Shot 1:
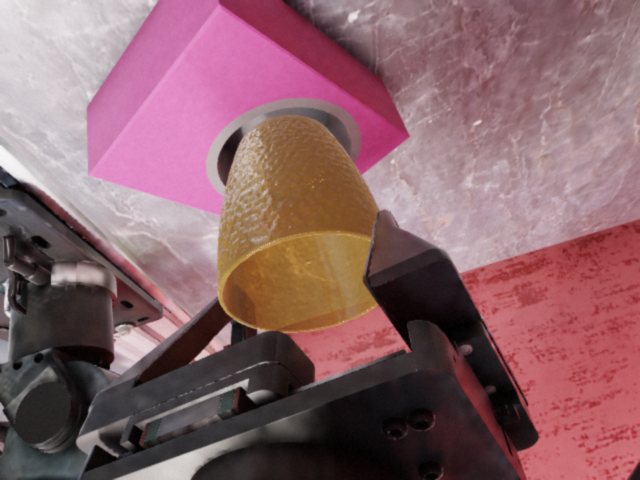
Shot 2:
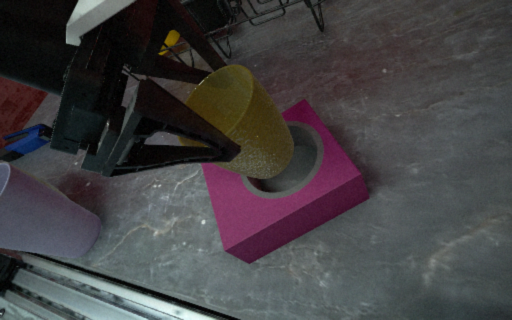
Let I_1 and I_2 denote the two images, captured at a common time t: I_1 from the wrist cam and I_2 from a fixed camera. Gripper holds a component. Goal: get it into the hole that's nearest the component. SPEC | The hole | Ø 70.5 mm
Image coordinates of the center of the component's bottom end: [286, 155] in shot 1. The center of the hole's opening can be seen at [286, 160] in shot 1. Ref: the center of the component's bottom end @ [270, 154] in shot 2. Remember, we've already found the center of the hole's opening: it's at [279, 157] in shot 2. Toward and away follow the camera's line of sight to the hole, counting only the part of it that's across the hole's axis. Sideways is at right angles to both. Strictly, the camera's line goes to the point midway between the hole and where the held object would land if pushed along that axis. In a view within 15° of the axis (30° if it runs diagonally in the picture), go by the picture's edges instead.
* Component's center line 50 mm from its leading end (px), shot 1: [300, 232]
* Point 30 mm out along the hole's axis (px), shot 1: [300, 206]
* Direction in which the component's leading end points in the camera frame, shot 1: [-0.16, -0.78, 0.60]
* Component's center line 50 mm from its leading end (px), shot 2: [236, 126]
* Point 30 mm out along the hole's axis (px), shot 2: [265, 138]
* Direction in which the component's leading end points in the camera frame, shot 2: [0.56, 0.43, 0.71]
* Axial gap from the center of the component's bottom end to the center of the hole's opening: 4 mm
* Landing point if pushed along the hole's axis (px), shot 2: [271, 156]
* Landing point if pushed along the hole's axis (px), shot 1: [285, 149]

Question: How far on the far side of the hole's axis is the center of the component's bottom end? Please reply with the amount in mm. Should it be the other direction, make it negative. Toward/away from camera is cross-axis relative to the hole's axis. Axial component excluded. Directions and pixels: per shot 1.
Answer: -8

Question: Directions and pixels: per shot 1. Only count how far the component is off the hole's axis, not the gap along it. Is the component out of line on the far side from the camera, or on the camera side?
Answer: On the camera side, 8 mm.

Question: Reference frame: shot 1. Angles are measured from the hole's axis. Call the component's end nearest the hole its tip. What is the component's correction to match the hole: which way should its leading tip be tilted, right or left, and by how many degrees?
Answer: Left, 4.6 degrees

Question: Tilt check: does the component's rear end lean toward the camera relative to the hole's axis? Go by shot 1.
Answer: Yes
